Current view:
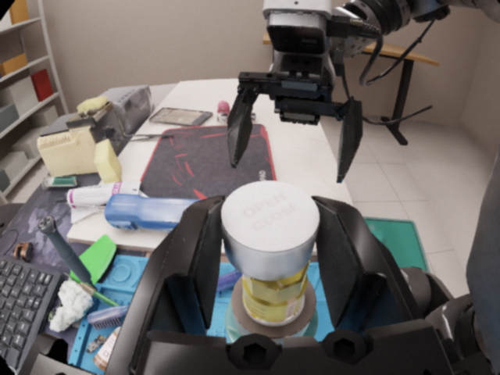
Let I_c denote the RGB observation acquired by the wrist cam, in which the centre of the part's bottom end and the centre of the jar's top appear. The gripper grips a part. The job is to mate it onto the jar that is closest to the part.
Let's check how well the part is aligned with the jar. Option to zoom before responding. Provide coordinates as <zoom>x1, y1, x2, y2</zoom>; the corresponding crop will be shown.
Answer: <zoom>190, 180, 360, 350</zoom>
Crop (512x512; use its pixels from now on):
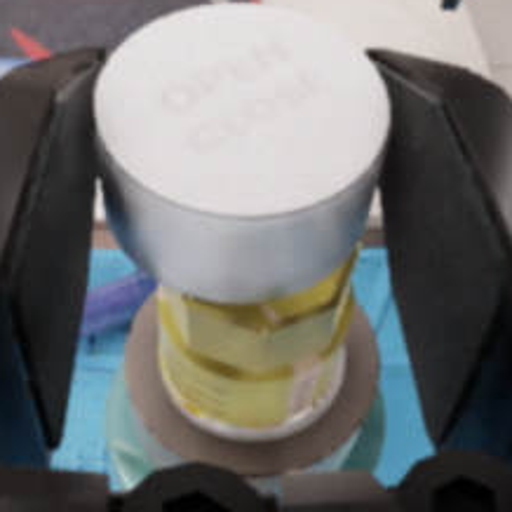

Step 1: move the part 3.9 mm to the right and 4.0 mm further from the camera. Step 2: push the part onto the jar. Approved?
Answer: Yes. It's already straight, so go ahead.
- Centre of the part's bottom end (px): (236, 187)
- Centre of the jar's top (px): (261, 245)
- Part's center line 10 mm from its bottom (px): (240, 136)
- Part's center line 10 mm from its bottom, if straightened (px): (239, 136)
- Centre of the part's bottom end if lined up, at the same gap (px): (268, 165)
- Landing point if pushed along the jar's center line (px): (233, 266)
